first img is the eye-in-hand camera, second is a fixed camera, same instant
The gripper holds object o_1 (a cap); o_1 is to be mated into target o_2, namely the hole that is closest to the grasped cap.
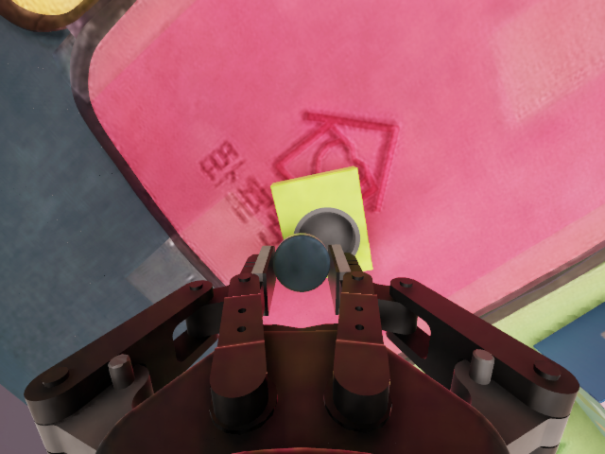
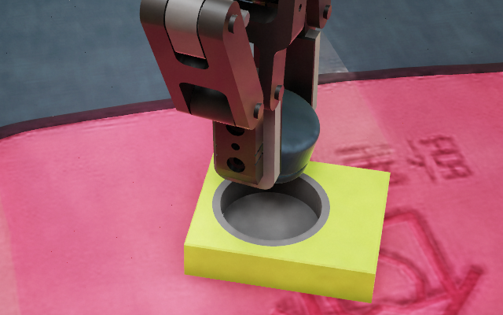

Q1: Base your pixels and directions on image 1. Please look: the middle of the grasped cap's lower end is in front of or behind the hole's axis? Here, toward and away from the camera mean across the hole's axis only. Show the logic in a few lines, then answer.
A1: Image 1: leading end at (301, 259), hole at (326, 240)
Image 2: leading end at (265, 149), hole at (271, 204)
Let g be the gap along the axis, d the offset away from image 1's camera, and s the offset to the right in image 1
s ≈ -15.7 mm
In image 1 it looks 8.4 mm out along the axis: 0.33 g + 0.93 d + 0.13 s = 8.4
In image 2 it looks 19.2 mm out along the axis: 0.73 g + 0.18 d - 0.66 s = 19.2
Solving: g = 10.2 mm, d = 7.6 mm
Answer: Behind
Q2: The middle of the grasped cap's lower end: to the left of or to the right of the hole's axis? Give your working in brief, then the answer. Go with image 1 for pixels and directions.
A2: Leading end at (301, 259), hole at (326, 240)
Gap along the axis ≈ 10.3 mm
Pushed straight in, it lands at (302, 253)
Its miss has a component of 25.3 px to the left
Scale that way ≈ 1.61 px/mm
Offset = 25.3 / 1.61 = 15.7 mm
Answer: Left
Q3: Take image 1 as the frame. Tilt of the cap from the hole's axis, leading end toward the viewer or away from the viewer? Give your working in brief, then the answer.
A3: Leading end at (301, 259)
10 mm back along its center line: (301, 262)
If it were straight, that would be at (301, 266)
The difference has a component of 4.4 px toward the viewer
At about 1.67 px/mm, that's 4.4 / 1.67 = 2.6 mm
Its back end leans asin(2.6 / 10) = 15° that way, so its leading end points away from the viewer
Answer: Away
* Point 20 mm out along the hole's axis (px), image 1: (329, 252)
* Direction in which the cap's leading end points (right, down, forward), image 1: [0.00, -0.01, 1.00]
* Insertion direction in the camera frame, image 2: [-0.03, 0.75, 0.66]
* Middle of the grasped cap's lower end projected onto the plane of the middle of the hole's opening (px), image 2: (264, 171)
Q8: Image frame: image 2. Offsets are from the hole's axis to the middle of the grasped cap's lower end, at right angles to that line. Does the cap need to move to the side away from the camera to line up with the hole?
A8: No
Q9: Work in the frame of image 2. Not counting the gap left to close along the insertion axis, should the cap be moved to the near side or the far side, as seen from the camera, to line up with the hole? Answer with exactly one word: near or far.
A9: near
